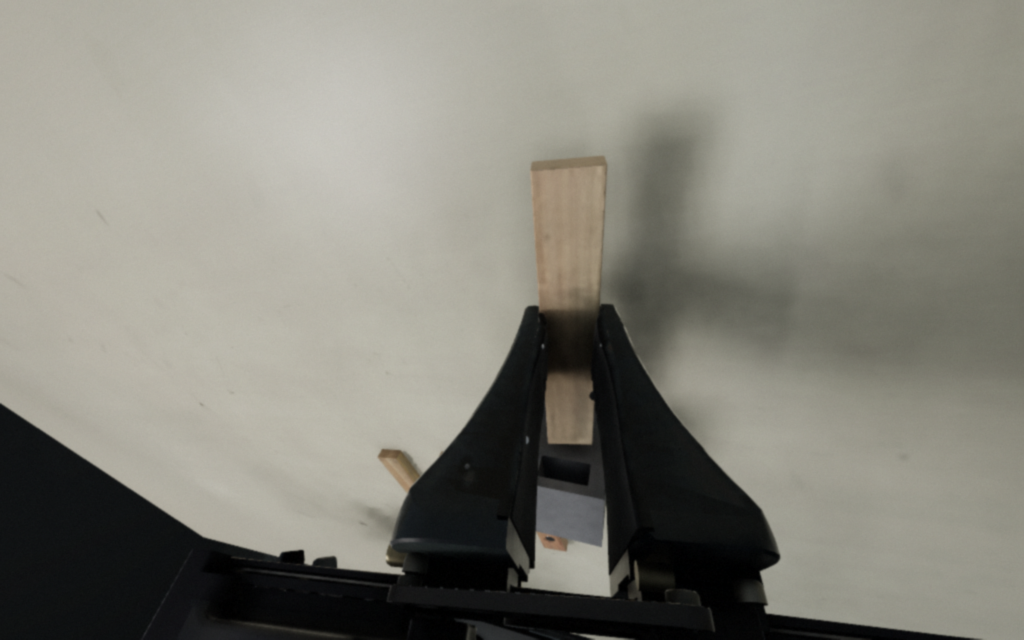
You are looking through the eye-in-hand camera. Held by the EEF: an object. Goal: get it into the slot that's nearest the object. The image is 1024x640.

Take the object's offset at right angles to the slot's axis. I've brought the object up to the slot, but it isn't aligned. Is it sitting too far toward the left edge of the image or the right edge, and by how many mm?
The right edge, 3.1 mm
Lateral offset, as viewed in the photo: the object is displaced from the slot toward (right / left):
Right
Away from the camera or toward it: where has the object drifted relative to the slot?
Away from it
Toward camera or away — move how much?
12.0 mm toward the camera.
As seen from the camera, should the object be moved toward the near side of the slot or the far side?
near
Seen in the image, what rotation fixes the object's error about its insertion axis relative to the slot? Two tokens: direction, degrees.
clockwise 11
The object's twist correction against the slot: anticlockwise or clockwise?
The twist correction is clockwise.
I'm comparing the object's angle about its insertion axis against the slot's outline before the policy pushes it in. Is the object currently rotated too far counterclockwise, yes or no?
Yes.
